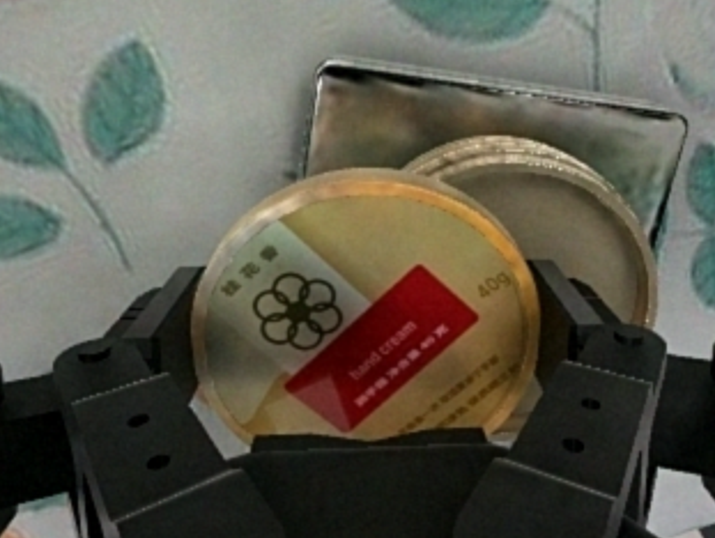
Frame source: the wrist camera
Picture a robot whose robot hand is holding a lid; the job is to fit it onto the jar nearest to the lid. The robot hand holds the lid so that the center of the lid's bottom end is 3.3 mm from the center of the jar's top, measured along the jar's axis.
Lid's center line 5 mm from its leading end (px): (369, 338)
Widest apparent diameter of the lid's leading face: 336 px
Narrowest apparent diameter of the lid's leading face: 290 px
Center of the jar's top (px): (507, 310)
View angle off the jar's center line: 32 deg
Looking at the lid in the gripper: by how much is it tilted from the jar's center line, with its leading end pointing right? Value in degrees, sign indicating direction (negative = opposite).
0
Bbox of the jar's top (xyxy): [350, 161, 658, 443]
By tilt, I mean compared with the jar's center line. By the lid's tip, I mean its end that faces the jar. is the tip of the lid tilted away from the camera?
no
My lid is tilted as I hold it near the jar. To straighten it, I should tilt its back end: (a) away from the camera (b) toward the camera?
b
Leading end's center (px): (368, 324)
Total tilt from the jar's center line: 3 deg
